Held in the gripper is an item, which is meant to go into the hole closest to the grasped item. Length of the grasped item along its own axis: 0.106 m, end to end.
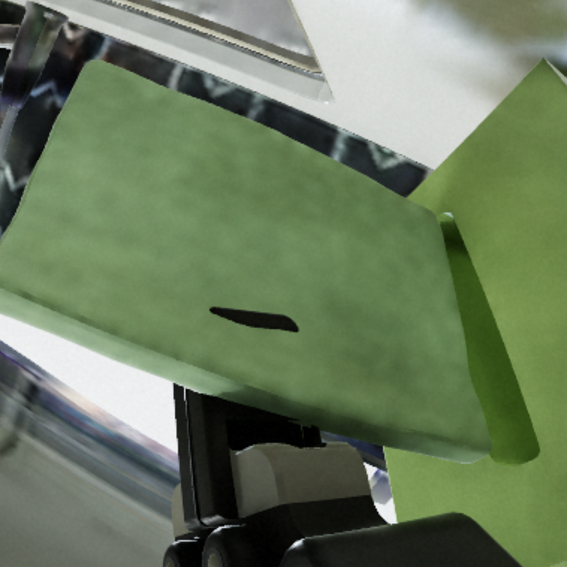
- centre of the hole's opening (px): (469, 330)
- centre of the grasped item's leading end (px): (454, 328)
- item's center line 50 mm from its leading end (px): (281, 259)
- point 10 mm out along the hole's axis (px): (444, 322)
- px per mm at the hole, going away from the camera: 2.8
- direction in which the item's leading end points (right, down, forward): [0.89, 0.37, 0.26]
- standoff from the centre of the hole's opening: 7 mm
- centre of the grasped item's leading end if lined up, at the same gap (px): (453, 324)
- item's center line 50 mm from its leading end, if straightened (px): (291, 273)
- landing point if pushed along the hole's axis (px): (470, 333)

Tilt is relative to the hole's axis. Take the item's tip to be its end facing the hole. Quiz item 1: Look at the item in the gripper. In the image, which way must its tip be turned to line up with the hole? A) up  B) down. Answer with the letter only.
A

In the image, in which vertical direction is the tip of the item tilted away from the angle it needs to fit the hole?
Down

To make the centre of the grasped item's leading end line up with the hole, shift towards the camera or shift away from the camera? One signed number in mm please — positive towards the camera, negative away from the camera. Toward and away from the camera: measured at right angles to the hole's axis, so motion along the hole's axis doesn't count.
-1

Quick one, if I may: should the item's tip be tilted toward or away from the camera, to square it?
Away

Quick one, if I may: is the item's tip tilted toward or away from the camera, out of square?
Toward
